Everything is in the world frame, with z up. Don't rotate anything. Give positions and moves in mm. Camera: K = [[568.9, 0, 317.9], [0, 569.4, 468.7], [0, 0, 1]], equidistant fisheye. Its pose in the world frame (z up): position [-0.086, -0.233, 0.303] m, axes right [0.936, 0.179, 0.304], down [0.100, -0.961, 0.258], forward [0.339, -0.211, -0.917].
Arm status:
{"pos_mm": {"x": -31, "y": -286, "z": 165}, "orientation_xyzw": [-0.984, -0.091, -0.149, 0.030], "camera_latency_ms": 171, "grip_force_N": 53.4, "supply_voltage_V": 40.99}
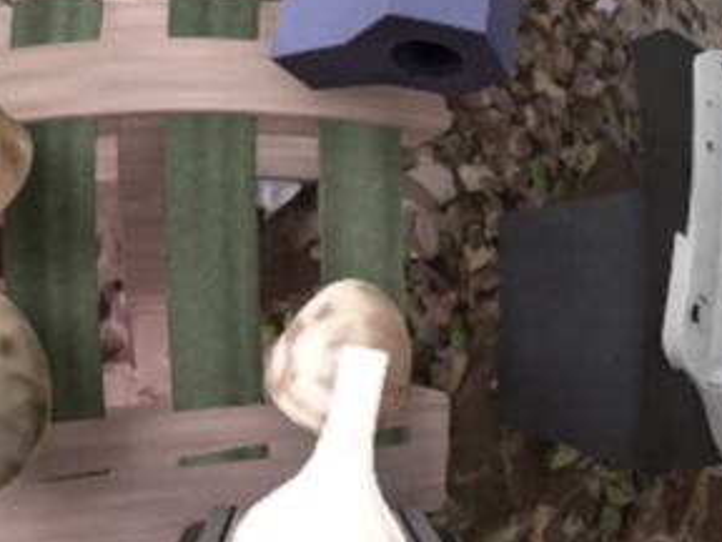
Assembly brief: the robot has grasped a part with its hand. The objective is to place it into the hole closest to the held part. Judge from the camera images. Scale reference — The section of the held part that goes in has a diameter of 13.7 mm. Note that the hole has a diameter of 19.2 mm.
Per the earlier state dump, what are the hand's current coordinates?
{"x": -31, "y": -286, "z": 165}
